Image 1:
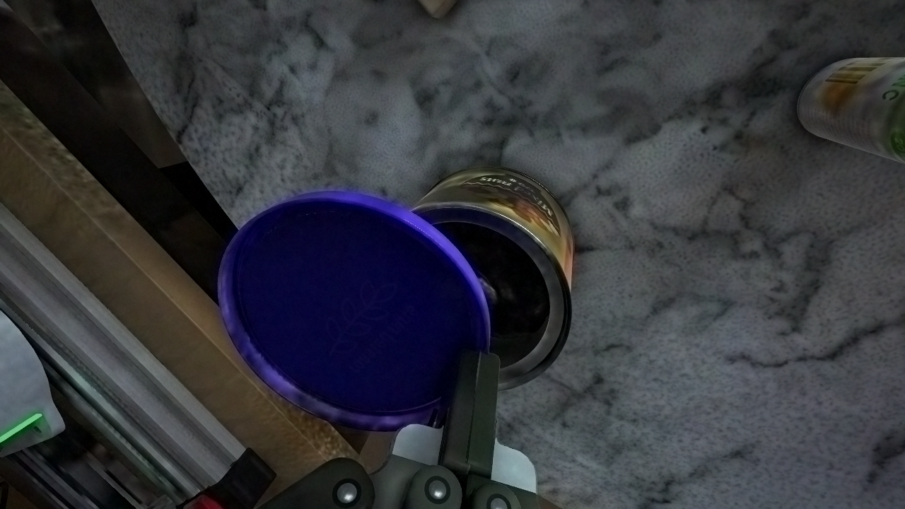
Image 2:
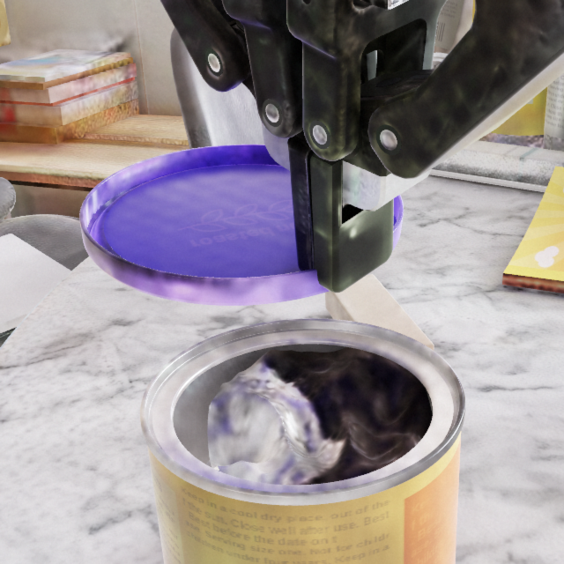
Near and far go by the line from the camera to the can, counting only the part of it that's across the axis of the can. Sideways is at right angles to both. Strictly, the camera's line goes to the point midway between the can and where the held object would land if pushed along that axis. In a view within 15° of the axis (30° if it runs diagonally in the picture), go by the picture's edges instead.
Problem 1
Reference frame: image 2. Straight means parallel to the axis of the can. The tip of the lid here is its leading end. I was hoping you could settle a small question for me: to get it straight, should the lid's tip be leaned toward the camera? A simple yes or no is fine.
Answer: Yes
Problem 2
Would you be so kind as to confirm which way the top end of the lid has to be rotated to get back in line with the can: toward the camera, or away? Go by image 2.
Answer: Away
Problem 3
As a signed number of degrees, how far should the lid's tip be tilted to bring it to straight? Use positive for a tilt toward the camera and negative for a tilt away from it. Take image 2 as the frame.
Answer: +5°
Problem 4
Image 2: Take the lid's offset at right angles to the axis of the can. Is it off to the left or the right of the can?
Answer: left
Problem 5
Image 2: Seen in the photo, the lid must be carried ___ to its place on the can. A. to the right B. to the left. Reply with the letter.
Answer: A
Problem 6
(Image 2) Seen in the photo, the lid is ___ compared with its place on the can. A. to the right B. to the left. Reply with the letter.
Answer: B
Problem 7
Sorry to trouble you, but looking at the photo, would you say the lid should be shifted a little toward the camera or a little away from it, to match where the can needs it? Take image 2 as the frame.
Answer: toward
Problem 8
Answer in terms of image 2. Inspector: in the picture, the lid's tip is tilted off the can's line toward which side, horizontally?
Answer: Left
